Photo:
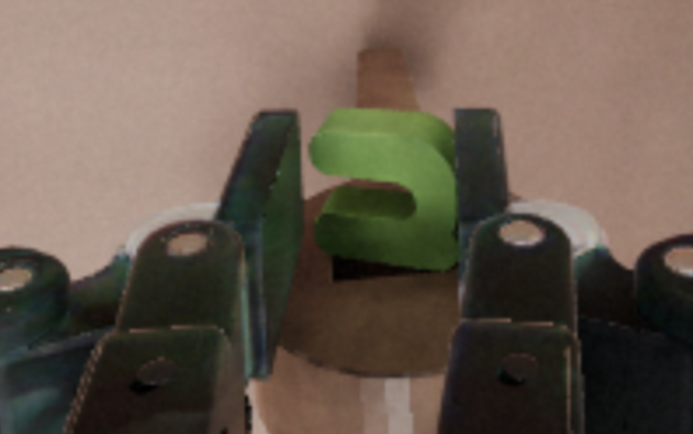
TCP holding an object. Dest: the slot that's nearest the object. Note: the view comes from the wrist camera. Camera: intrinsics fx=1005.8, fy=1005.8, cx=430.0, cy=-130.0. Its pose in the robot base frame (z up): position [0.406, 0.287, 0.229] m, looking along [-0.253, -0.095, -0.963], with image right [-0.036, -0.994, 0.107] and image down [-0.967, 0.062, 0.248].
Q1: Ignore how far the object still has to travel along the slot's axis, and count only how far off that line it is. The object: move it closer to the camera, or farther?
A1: Farther

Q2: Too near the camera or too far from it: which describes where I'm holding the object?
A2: Too near the camera.

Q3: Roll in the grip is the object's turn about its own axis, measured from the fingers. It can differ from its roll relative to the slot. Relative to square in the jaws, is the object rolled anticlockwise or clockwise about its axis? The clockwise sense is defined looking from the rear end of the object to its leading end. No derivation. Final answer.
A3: clockwise

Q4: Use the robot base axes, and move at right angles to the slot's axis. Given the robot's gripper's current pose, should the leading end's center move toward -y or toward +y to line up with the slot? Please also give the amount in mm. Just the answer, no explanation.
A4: -y, 1.6 mm

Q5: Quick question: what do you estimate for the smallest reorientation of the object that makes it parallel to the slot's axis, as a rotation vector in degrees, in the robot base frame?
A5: [0, -1, -2]

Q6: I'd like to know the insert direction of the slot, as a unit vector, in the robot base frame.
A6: [-1.00, 0.00, 0.00]

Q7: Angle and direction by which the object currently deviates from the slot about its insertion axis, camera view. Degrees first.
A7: 19° clockwise

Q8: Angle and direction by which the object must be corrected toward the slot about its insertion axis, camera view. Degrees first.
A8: 19° counterclockwise

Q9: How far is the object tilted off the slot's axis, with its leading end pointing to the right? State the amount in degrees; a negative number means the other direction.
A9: 2

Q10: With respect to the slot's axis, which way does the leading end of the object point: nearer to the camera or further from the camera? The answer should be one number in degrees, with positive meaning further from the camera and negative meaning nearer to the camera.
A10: -1

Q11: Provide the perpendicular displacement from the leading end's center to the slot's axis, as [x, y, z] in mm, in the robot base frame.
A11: [0.0, -1.6, -1.7]

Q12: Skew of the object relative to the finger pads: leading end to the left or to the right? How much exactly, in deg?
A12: right, 3°

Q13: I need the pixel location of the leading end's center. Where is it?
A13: (396, 251)

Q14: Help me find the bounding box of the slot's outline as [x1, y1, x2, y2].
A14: [329, 233, 486, 282]

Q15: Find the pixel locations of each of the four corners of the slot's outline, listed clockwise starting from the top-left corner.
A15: (329, 247), (478, 233), (486, 267), (330, 282)

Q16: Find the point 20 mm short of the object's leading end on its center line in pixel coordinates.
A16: (387, 140)

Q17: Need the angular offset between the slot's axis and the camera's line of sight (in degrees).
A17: 54°

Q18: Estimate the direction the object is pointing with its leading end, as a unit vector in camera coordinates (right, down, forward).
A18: [0.07, 0.97, 0.23]

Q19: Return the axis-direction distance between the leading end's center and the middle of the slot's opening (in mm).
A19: 2.4 mm

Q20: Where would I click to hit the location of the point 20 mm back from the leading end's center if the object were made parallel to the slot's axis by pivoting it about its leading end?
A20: (391, 141)

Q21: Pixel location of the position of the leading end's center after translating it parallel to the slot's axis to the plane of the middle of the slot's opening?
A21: (397, 264)

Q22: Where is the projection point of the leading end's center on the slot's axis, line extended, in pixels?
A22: (405, 244)
